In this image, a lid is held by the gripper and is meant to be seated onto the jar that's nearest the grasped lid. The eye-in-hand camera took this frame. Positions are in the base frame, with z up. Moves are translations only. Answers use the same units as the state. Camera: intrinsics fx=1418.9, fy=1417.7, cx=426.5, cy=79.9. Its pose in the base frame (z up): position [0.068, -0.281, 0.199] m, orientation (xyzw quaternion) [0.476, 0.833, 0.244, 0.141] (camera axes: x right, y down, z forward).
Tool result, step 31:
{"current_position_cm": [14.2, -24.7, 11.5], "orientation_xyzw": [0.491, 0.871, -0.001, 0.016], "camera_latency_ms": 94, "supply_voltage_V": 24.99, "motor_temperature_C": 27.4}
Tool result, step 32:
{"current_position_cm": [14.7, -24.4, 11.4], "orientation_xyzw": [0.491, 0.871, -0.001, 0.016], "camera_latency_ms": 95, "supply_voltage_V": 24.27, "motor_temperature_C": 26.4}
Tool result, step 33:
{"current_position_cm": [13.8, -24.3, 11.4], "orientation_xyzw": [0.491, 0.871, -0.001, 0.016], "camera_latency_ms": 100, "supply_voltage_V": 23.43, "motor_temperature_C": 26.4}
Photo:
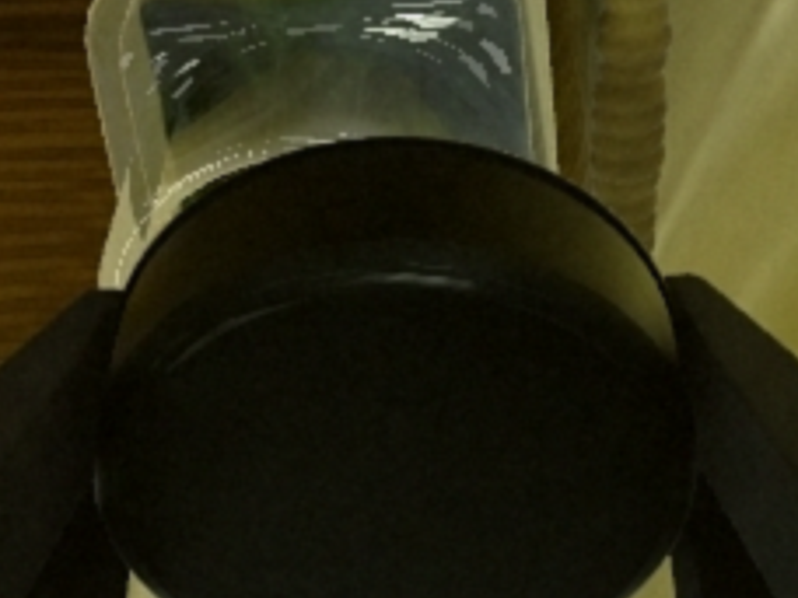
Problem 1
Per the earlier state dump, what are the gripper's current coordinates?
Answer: [13.8, -24.3, 11.4]

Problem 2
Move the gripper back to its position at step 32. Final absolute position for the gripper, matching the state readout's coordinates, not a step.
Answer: [14.7, -24.4, 11.4]

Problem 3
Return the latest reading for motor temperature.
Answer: 26.4 C
